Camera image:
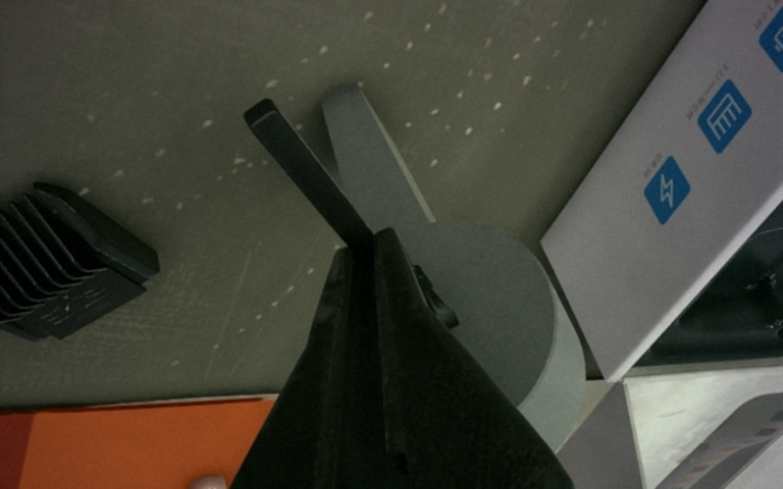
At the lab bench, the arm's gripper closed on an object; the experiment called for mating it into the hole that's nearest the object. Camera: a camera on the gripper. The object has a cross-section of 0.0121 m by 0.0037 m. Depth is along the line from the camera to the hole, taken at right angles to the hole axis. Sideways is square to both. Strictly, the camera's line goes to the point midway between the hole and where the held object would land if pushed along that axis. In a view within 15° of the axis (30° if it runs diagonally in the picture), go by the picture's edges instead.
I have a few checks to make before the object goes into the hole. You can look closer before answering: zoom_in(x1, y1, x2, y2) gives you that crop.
zoom_in(350, 230, 510, 390)
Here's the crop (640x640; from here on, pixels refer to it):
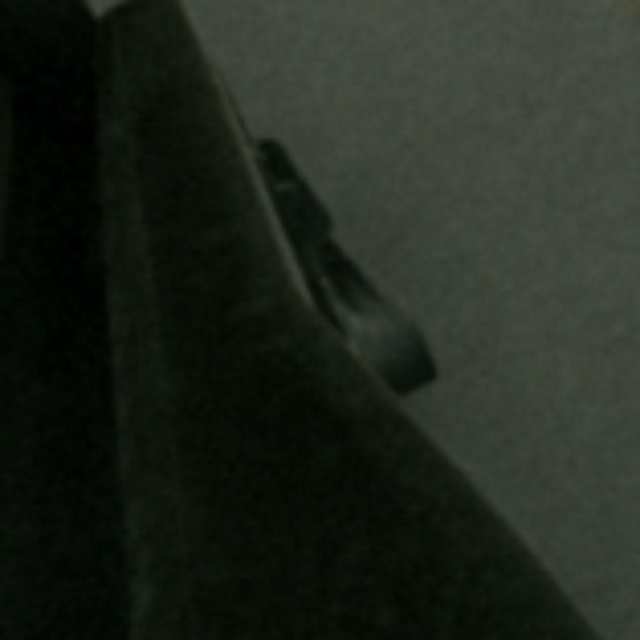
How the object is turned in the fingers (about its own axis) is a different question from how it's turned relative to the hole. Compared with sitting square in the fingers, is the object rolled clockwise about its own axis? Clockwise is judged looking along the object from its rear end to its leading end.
No
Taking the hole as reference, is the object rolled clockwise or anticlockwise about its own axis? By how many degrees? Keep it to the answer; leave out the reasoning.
10° anticlockwise
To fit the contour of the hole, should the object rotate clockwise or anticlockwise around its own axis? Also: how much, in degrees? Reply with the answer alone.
10° clockwise
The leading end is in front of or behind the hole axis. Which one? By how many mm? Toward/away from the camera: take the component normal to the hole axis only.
0.0 mm
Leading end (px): (313, 371)
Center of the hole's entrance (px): (325, 396)
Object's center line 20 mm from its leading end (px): (185, 212)
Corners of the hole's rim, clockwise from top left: (212, 414), (414, 315), (441, 378), (236, 477)
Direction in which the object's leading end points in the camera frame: [0.36, 0.48, 0.80]
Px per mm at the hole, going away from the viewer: 15.2
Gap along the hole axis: 2.9 mm
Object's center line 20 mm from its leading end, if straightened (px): (185, 210)
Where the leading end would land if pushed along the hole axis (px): (329, 392)
